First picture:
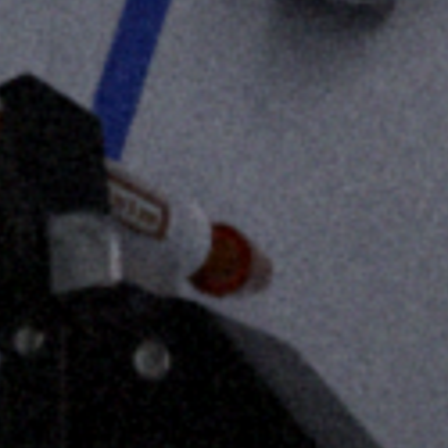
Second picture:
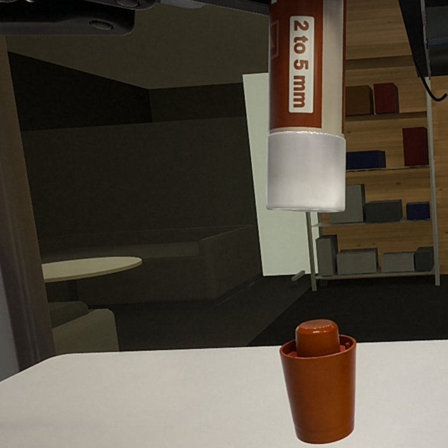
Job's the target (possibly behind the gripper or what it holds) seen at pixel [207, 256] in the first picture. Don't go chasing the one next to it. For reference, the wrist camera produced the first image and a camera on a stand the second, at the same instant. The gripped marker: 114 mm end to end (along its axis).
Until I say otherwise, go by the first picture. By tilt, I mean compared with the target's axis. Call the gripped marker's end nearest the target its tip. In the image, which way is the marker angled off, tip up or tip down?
Tip down
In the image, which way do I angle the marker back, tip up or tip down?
Tip up
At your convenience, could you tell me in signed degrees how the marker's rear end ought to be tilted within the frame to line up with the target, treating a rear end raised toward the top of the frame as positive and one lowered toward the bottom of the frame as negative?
-4°
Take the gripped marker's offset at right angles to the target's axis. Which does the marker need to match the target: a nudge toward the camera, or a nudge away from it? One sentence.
It needs a nudge away from the camera.
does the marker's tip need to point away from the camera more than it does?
yes
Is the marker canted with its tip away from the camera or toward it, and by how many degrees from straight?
Tip toward the camera, 7°
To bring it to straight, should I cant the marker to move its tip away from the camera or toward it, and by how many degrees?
Tip away from the camera, 7°
